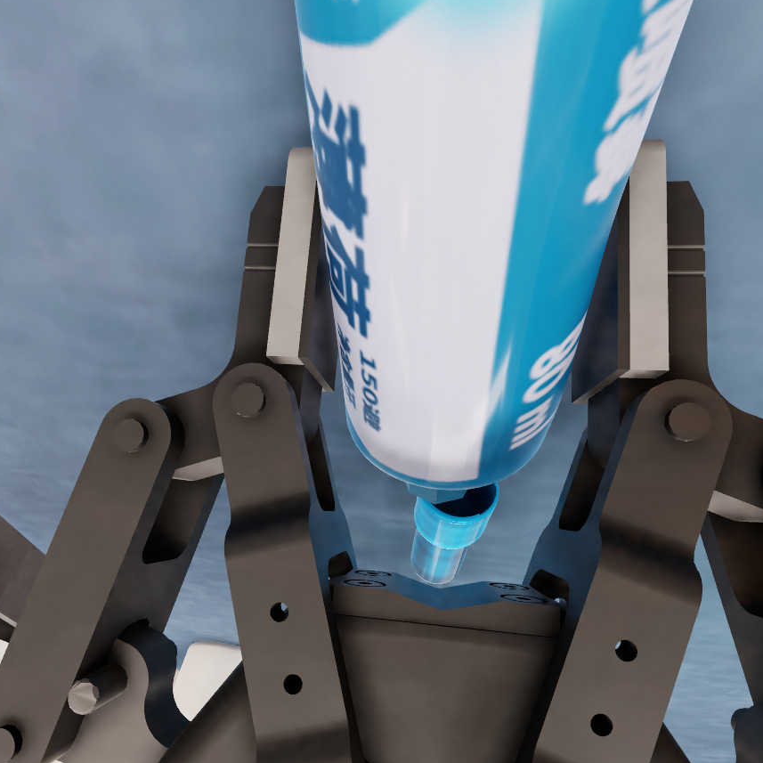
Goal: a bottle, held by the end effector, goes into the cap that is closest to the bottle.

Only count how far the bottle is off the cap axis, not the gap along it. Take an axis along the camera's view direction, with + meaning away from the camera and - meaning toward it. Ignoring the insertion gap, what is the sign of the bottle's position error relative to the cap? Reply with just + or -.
-

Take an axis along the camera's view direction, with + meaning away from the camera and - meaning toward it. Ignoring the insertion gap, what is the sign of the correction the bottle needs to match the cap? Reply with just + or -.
+

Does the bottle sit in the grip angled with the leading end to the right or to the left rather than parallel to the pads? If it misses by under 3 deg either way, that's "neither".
neither
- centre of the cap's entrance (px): (458, 485)
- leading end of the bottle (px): (437, 474)
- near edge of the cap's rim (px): (451, 515)
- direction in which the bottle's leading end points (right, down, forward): [0.06, 0.64, 0.76]
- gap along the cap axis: 1.02 cm
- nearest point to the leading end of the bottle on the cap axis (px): (465, 464)
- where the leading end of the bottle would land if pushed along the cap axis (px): (432, 495)
